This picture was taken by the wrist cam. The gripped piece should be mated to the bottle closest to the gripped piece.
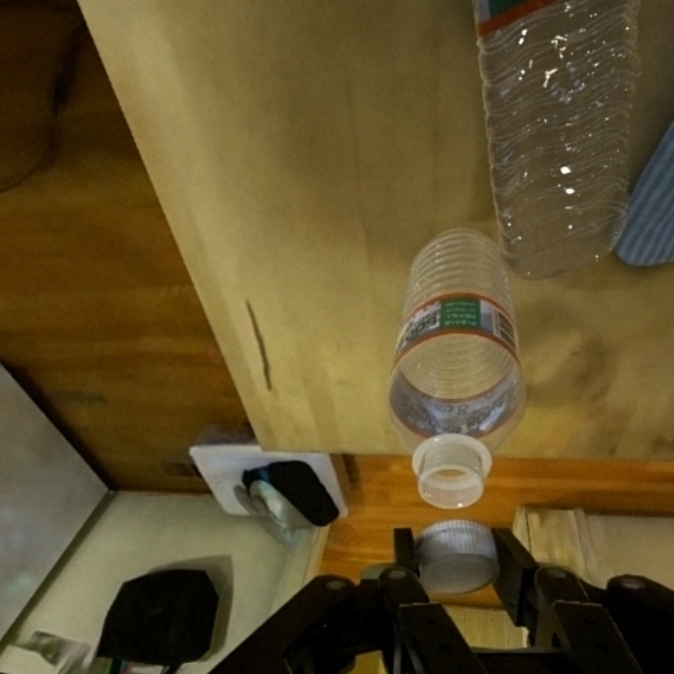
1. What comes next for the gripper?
Tilt the gripped piece's rear end 9° left, pivoting on its leading end. Move the gripped piece 1.6 mm left and 11.2 mm to the near side. Then guide it straight on.

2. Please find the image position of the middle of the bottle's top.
(450, 489)

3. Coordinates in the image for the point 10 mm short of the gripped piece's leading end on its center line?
(456, 565)

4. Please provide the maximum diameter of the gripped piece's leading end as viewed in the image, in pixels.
80

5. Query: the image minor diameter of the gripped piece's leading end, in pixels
45

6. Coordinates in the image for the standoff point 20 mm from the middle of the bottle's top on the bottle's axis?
(448, 530)

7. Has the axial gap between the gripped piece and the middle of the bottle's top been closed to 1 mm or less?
no

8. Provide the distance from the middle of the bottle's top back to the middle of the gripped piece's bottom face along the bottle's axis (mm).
18.1

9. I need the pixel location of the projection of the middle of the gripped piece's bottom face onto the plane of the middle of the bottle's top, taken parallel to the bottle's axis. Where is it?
(453, 507)

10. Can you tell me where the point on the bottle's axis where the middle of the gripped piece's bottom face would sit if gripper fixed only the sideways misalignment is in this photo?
(448, 525)
